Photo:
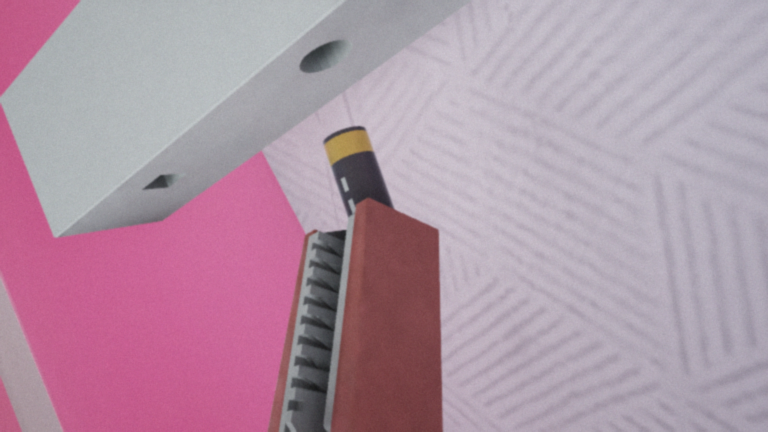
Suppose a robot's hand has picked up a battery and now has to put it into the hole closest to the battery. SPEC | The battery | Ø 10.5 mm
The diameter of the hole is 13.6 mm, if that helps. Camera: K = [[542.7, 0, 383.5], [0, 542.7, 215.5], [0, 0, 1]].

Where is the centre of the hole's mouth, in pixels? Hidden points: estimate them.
(326, 56)

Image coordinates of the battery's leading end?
(344, 135)

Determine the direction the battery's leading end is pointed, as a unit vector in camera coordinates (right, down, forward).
[-0.33, -0.93, 0.16]

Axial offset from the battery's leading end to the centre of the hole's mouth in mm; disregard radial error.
19.7 mm

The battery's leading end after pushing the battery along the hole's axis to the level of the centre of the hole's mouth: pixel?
(308, 59)

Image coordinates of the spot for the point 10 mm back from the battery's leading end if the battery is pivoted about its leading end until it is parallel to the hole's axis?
(362, 175)

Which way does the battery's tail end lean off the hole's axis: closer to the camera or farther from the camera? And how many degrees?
Closer, 4°

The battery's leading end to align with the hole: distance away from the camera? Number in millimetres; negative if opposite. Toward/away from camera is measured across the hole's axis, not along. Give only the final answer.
3.1

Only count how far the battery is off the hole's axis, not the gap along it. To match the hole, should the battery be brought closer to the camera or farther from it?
Farther

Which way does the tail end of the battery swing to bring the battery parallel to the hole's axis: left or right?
Right

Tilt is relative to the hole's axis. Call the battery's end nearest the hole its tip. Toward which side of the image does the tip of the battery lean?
Right
